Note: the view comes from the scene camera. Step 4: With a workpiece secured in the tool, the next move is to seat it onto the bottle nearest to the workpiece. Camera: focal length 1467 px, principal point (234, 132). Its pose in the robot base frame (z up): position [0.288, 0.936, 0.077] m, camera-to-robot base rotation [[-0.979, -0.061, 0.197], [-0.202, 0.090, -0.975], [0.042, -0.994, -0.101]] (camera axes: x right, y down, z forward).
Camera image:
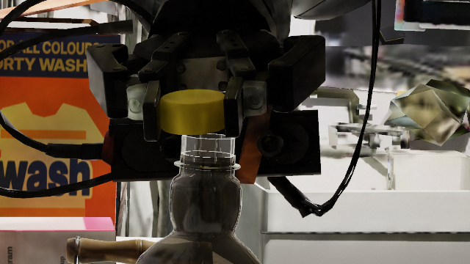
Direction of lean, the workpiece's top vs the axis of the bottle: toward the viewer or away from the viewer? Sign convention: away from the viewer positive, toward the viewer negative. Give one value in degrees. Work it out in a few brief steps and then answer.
If it were straight, the workpiece would be seen about 84° from end-on
It's seen about 75° from end-on
Its top leans 84 - 75 = 9° toward the viewer, so its bottom points away from the viewer
=> -9
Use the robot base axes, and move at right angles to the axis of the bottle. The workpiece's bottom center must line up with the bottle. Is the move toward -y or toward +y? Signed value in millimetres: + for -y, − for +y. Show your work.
Move to the right ≈ 7.7 mm, along [-0.98, -0.22, 0.00]
Move away from the viewer ≈ 3.1 mm, along [0.22, -0.98, 0.00]
y: 7.7 × -0.22 + 3.1 × -0.98 = -4.7 mm
=> 4.7
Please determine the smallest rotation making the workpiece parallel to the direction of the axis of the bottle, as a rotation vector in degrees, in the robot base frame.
[10, -3, 0]
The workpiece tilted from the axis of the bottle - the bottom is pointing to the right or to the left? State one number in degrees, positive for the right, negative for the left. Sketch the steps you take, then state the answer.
Bottom at (194, 126)
10 mm back along its center line: (193, 107)
If it were straight, that would be at (195, 107)
The difference has a component of 1.7 px to the left
At about 1.93 px/mm, that's 1.7 / 1.93 = 0.9 mm
Its top leans asin(0.9 / 10) = 5° that way, so its bottom points to the right
=> 5
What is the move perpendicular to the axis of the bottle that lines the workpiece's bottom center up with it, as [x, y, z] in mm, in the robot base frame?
[-6.8, -4.7, 0.0]
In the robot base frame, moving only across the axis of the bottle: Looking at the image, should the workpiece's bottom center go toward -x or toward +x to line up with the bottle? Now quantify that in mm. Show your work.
Move to the right ≈ 7.7 mm, along [-0.98, -0.22, 0.00]
Move away from the viewer ≈ 3.1 mm, along [0.22, -0.98, 0.00]
x: 7.7 × -0.98 + 3.1 × 0.22 = -6.9 mm
=> -x, 6.9 mm
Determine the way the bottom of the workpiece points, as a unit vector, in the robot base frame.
[-0.05, -0.18, -0.98]
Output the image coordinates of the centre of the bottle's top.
(208, 135)
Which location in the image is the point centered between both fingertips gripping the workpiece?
(190, 123)
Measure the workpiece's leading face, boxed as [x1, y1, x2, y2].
[161, 118, 227, 135]
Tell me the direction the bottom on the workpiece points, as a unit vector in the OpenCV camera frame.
[0.05, 0.96, 0.26]
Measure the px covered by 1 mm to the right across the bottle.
1.9
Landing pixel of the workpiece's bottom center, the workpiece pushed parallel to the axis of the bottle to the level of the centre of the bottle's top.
(194, 135)
